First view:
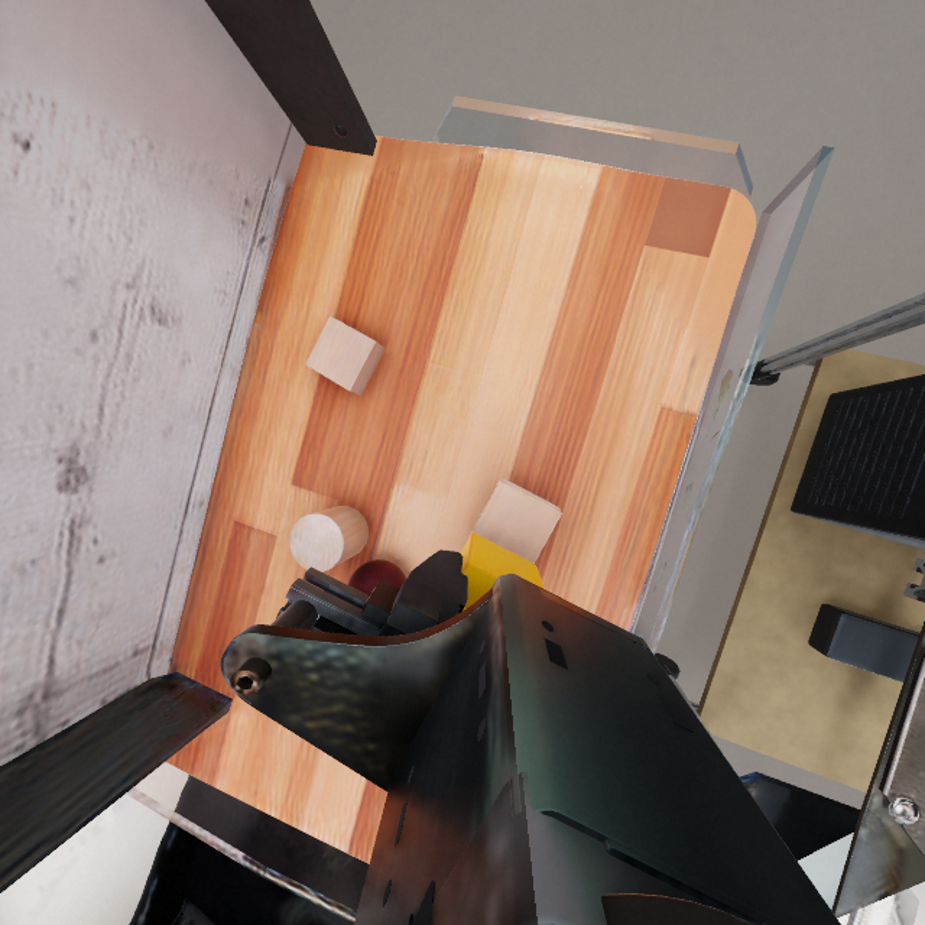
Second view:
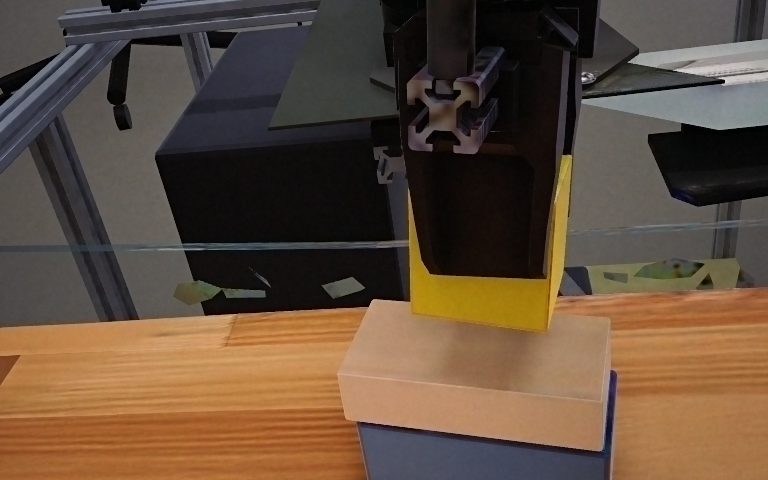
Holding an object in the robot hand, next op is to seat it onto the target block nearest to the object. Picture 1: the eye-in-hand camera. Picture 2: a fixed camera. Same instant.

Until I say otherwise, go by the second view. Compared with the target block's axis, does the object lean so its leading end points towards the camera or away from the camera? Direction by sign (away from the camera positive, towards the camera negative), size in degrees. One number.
-8.1
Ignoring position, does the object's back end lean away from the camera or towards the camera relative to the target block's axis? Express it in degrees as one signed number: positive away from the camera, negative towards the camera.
8.1
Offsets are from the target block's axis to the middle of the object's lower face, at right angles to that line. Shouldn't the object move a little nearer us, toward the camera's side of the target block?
No
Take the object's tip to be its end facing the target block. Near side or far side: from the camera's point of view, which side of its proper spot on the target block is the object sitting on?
Near side
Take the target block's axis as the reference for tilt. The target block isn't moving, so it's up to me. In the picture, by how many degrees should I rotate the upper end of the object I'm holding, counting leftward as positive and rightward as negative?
5.5°
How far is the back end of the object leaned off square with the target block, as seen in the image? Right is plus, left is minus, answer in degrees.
5.5°
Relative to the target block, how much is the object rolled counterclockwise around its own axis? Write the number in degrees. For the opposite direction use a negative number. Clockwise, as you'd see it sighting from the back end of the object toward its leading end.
-0.7
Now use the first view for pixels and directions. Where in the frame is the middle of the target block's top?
(496, 559)
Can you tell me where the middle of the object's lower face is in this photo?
(486, 580)
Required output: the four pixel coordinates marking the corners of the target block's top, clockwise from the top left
(499, 479), (562, 513), (493, 639), (433, 603)
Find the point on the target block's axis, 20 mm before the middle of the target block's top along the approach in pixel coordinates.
(491, 574)
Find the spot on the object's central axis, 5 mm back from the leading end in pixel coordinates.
(486, 586)
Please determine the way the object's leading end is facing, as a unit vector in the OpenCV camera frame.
[0.06, -0.14, 0.99]
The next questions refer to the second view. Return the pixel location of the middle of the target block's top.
(474, 344)
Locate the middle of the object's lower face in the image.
(489, 294)
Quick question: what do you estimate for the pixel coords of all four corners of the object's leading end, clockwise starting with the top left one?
(441, 260), (563, 274), (547, 335), (409, 316)
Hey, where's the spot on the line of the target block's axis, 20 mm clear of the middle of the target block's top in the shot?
(468, 275)
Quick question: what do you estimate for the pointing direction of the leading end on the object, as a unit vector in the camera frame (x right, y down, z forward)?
[0.03, 0.90, 0.43]
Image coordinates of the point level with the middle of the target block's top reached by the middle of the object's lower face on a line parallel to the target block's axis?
(493, 346)
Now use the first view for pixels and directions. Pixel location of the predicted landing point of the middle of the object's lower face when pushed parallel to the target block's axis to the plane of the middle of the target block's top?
(490, 568)
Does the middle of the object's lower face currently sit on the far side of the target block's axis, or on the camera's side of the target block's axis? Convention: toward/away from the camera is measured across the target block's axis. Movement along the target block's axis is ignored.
Far side
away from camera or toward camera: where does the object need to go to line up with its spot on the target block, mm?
toward camera, 4.4 mm
